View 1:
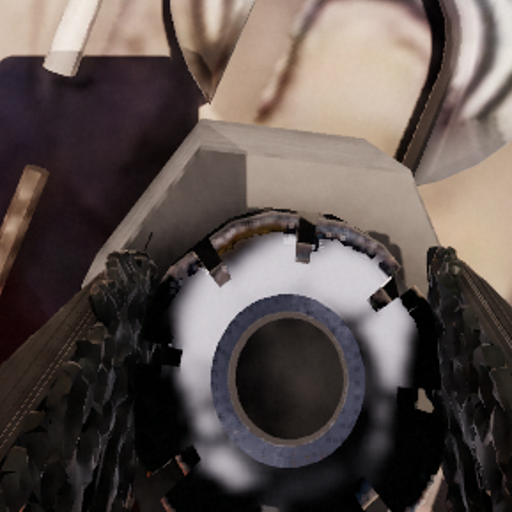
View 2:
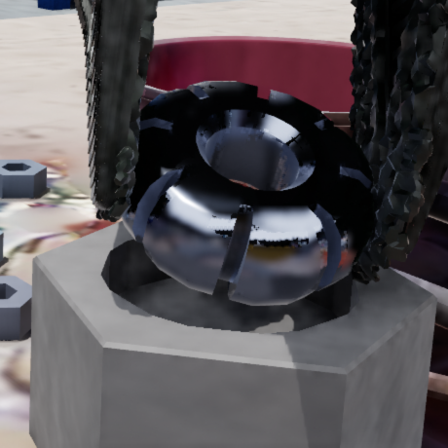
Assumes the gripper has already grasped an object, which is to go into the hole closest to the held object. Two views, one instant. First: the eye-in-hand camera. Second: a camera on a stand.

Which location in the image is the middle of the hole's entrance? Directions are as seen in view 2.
(228, 274)
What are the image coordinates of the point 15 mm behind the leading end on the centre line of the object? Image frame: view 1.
(287, 376)
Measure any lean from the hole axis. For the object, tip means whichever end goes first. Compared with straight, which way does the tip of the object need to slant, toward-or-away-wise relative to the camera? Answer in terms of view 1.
Toward the camera
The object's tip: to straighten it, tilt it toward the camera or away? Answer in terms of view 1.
Toward, by 26°.
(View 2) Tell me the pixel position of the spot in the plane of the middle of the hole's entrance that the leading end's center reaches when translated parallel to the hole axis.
(228, 274)
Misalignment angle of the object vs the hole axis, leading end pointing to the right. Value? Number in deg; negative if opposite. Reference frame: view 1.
1
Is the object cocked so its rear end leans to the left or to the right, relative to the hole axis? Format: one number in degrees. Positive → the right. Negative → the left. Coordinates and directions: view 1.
-1
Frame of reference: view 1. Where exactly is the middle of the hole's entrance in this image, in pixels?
(282, 346)
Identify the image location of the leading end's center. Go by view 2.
(232, 219)
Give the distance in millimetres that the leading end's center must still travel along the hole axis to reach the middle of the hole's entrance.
9.3 mm
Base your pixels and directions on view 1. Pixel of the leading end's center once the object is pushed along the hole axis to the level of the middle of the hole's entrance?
(282, 346)
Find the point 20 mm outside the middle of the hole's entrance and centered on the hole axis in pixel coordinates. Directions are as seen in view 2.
(235, 155)
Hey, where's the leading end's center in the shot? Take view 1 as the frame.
(289, 376)
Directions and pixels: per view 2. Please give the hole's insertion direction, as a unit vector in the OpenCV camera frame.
[-0.03, 0.98, 0.20]
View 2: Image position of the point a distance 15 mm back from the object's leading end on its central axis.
(254, 150)
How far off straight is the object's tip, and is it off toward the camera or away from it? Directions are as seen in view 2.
24°, away from the camera
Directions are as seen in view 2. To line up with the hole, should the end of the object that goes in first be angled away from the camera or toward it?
toward
